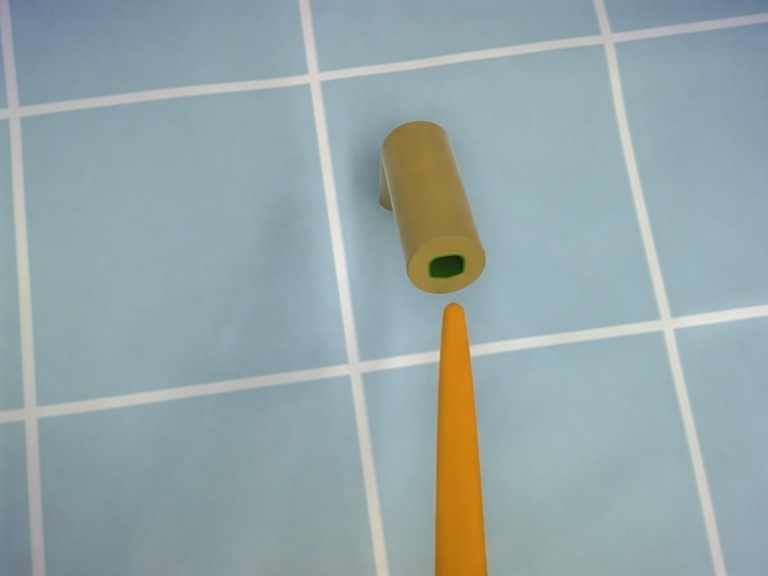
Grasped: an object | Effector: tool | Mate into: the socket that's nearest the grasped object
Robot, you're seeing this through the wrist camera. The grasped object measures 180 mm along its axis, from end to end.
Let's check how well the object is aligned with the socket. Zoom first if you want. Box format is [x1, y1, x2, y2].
[340, 210, 570, 440]
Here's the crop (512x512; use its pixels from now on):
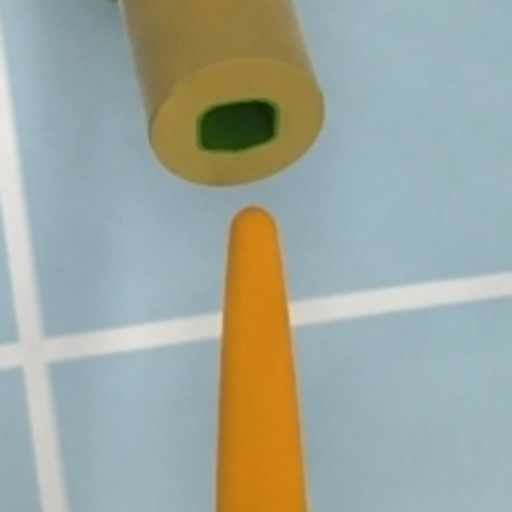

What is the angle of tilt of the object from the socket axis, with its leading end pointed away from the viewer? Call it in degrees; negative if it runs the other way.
-4

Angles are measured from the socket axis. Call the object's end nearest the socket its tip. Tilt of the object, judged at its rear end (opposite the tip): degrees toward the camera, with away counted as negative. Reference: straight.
-4°

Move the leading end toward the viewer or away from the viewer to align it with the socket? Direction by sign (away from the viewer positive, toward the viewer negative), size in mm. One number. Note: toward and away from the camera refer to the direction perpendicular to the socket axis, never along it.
-2

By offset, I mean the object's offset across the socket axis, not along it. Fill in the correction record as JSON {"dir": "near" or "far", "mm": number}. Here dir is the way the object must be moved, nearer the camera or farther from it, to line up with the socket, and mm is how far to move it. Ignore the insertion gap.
{"dir": "near", "mm": 2}
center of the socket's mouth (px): (237, 127)
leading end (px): (252, 209)
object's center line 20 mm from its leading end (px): (257, 409)
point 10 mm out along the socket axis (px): (259, 209)
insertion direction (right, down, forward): [-0.14, -0.73, 0.67]
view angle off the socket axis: 48 degrees
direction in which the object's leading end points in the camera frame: [0.03, -0.81, 0.58]
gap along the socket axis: 8 mm
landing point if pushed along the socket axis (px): (236, 146)
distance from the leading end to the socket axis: 3 mm
